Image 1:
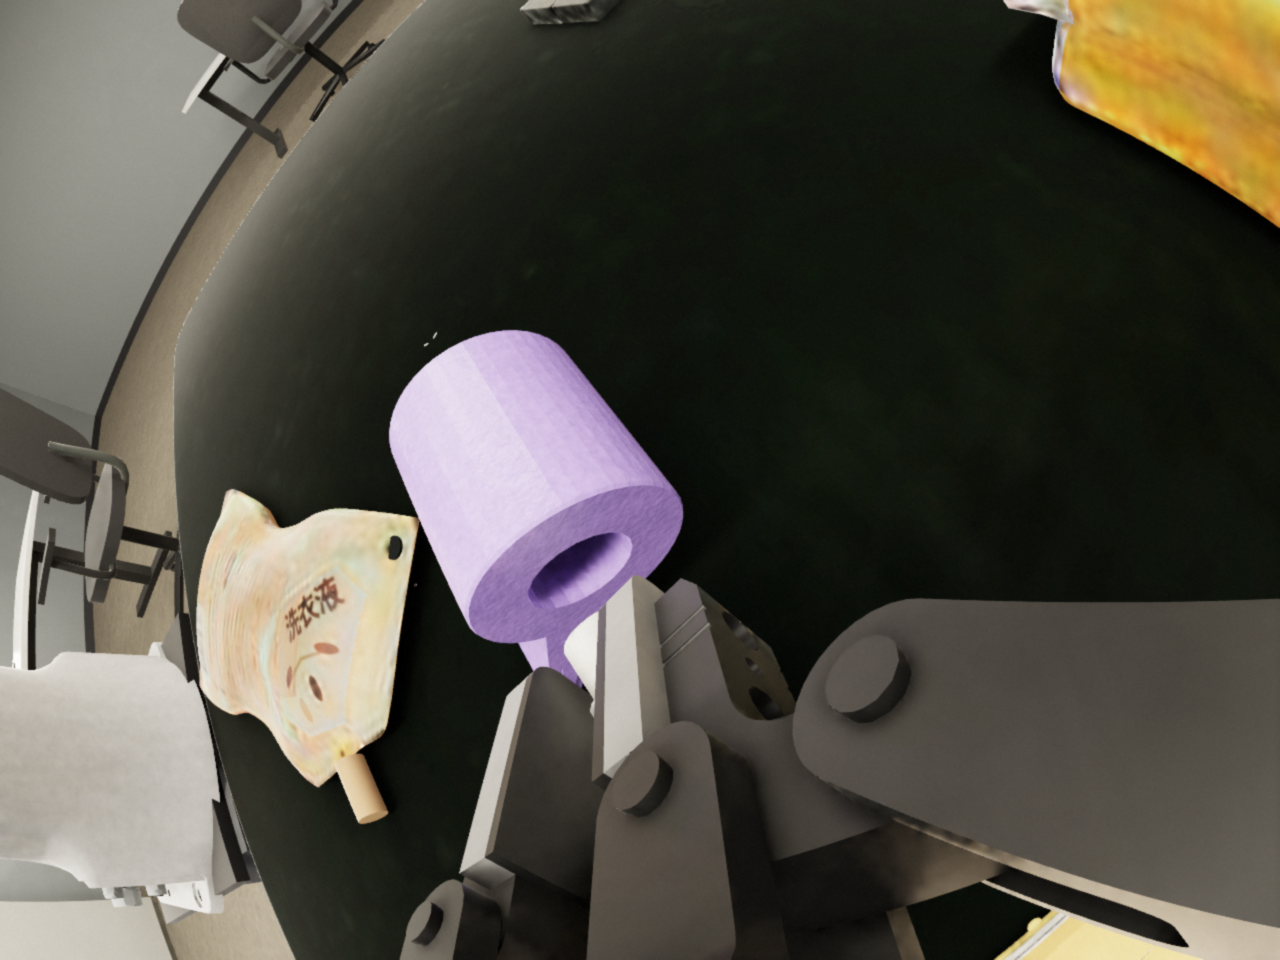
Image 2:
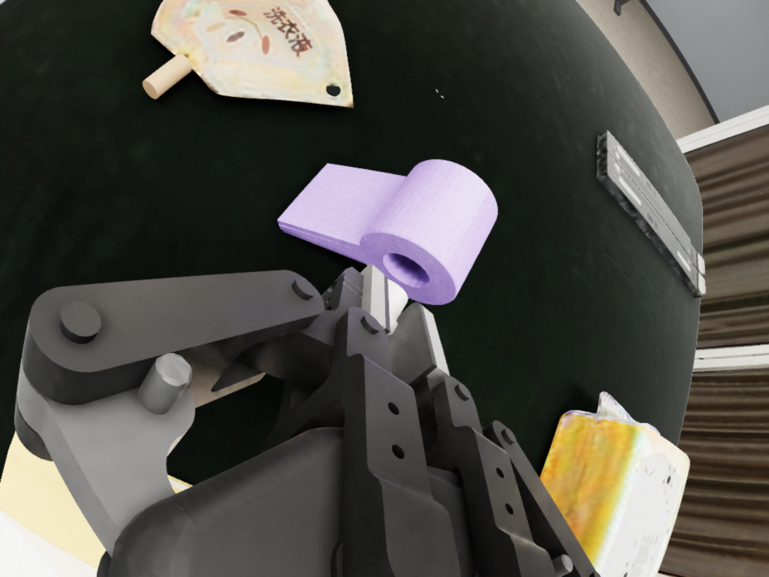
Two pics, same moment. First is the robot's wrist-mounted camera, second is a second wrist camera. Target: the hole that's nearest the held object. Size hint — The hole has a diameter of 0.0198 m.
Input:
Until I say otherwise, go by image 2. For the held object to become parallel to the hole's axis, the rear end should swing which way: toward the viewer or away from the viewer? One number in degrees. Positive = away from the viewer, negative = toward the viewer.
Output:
-2
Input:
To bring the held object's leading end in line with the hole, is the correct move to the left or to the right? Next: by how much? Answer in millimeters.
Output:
right, 1.3 mm
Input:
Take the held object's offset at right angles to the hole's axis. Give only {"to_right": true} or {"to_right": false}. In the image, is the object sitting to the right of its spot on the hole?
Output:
{"to_right": false}
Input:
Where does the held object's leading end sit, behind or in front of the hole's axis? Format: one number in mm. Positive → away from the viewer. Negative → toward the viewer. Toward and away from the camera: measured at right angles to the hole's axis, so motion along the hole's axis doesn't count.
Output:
-1.1
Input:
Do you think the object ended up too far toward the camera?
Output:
Yes
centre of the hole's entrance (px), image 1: [581, 572]
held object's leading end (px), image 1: [602, 625]
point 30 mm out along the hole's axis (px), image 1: [679, 723]
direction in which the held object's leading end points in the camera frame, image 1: [-0.55, -0.68, 0.48]
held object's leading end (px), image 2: [390, 288]
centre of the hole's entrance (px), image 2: [406, 271]
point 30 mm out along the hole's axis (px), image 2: [364, 336]
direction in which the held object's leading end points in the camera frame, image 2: [0.50, -0.78, 0.37]
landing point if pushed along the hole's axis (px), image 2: [403, 268]
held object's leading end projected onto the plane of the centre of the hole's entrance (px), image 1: [572, 578]
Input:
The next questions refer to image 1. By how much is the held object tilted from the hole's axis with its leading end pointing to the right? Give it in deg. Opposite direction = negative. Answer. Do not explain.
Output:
-2
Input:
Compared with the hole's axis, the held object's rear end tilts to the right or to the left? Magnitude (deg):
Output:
right, 2°
